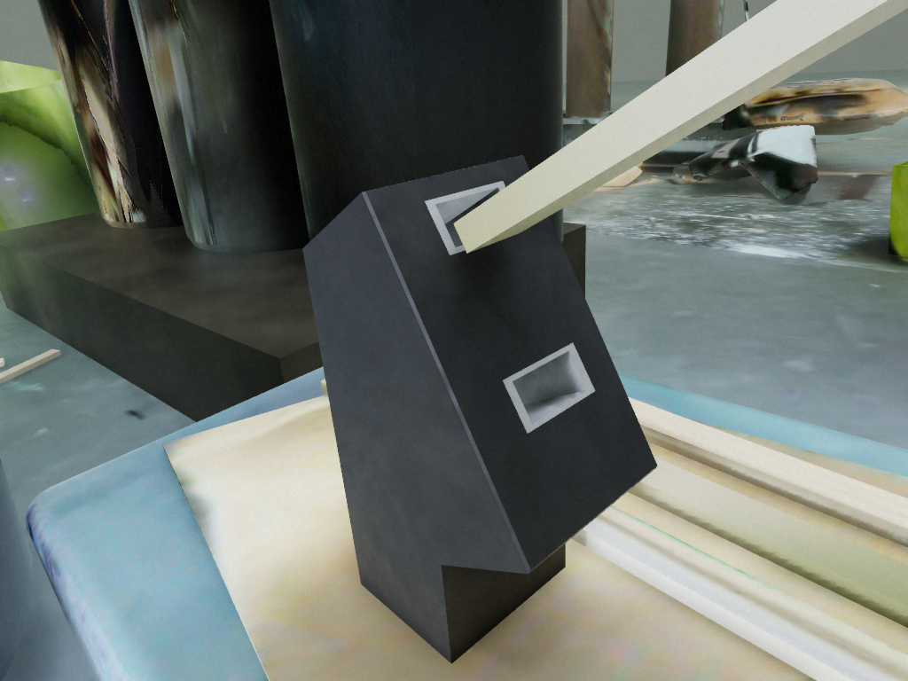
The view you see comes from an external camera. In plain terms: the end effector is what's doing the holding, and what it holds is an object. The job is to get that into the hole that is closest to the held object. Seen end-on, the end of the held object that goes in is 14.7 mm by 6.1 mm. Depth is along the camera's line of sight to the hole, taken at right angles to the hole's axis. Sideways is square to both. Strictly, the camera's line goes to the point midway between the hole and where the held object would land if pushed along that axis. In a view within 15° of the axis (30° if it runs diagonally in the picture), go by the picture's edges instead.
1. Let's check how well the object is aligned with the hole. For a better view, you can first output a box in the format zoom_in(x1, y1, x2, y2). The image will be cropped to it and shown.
zoom_in(330, 30, 720, 420)
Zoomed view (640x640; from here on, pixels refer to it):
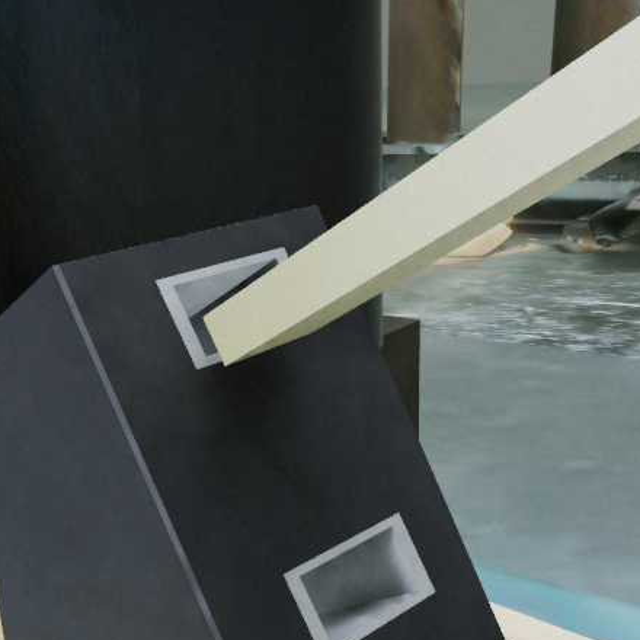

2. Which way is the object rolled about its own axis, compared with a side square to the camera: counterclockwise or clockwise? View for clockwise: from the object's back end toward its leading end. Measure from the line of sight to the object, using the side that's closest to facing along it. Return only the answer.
Clockwise

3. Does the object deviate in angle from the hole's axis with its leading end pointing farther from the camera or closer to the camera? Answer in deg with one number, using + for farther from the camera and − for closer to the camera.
0

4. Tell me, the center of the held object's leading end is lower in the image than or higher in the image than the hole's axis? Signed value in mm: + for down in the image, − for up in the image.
+3

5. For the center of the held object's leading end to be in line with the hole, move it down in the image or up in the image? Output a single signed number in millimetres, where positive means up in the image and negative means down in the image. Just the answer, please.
+3

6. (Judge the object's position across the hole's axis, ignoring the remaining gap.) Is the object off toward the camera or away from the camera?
toward the camera

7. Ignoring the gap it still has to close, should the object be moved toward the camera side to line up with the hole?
No
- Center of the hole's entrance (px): [242, 305]
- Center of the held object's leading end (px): [256, 326]
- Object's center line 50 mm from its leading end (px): [633, 89]
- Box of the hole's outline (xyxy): [172, 257, 306, 357]
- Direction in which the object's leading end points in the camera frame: [-0.55, 0.23, 0.80]
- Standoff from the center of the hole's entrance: 4 mm
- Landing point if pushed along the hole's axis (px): [238, 338]
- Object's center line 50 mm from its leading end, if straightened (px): [633, 92]
